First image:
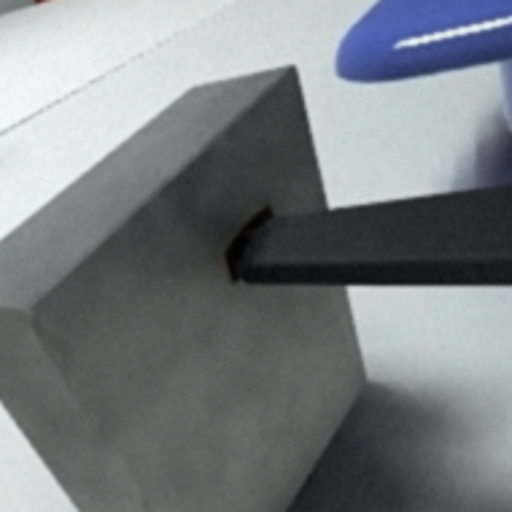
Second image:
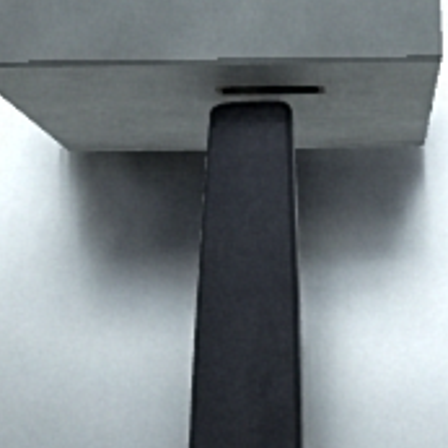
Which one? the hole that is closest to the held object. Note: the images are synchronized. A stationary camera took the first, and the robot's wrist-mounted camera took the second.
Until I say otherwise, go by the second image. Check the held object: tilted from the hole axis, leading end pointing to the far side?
Yes
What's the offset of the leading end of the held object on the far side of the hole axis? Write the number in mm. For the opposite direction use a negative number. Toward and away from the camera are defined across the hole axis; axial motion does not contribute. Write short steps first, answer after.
The second image: leading end at [251, 101], hole at [270, 90]
The first image: leading end at [251, 250], hole at [251, 242]
Let g be the gap along the axis, d the offset away from the second image's camera, and s the offset to the right in the second image
s ≈ -2.2 mm
In the second image it looks 1.3 mm out along the axis: 0.98 g + 0.21 d = 1.3
In the first image it looks 1.0 mm across the axis (down is positive): 0.89 d - 0.46 s = 1.0
Solving: g = 1.3 mm, d = 0.0 mm
=> 0.0
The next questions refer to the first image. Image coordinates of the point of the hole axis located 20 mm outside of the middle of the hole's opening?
[408, 240]
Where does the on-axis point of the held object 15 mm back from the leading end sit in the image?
[364, 241]
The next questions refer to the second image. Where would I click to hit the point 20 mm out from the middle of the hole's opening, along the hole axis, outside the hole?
[269, 262]
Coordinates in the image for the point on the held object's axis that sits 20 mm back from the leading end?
[248, 272]
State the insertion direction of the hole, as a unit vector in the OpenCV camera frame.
[-0.02, -0.96, 0.28]
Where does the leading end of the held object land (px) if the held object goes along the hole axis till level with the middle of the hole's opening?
[251, 89]
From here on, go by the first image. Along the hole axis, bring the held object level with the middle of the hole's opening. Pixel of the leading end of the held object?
[241, 250]
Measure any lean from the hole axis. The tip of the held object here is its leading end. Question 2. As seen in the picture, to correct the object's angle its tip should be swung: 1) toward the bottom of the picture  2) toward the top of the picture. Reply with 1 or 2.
2
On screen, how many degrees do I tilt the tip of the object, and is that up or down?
4°, up
